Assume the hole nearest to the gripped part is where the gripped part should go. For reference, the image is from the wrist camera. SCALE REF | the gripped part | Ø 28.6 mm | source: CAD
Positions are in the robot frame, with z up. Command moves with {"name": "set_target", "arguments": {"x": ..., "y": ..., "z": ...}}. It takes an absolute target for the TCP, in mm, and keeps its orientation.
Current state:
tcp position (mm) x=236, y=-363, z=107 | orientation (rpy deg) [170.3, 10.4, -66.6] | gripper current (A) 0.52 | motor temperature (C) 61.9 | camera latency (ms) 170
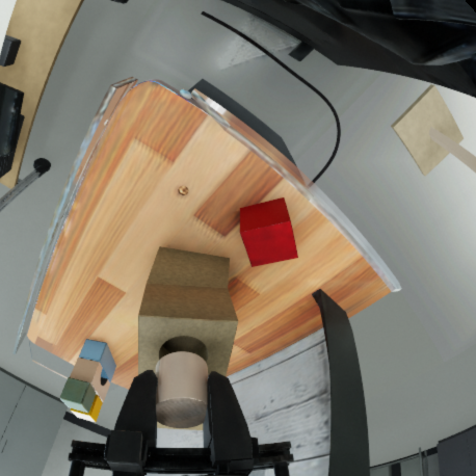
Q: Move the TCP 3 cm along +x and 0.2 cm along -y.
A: {"name": "set_target", "arguments": {"x": 266, "y": -365, "z": 107}}
